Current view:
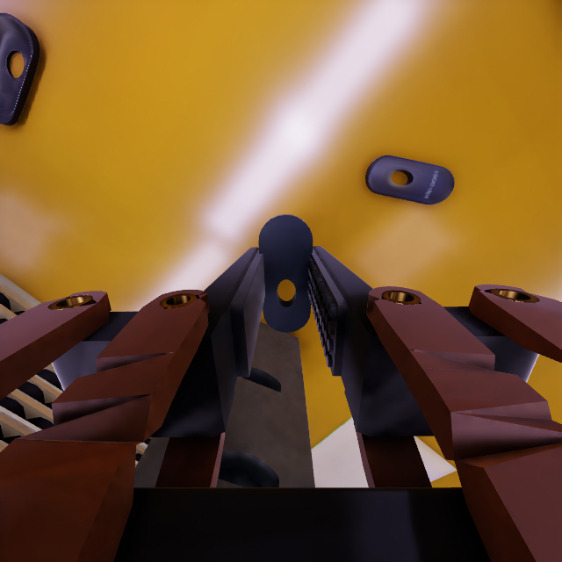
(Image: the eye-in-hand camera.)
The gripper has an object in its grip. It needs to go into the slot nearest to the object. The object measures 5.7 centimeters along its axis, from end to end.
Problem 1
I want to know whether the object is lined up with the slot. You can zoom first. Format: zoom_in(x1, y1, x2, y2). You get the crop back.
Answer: zoom_in(170, 200, 450, 480)
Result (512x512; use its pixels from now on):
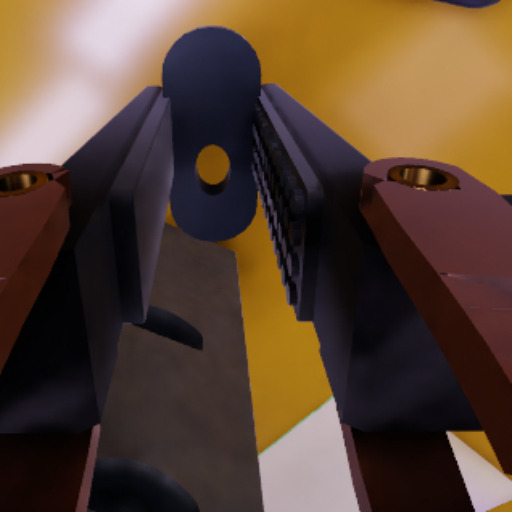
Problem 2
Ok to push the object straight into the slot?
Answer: No. Tilt the object's back end 25° right and 10° to the far side, pivoting on its leading end. Move the object 2.0 mm to the far side. Then slide it straight in.
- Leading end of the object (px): (213,235)
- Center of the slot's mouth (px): (162,322)
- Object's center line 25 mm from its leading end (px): (212,153)
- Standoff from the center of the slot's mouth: 35.7 mm
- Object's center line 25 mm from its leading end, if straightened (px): (255,161)
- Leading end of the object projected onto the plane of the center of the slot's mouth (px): (163,327)
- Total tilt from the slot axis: 27°
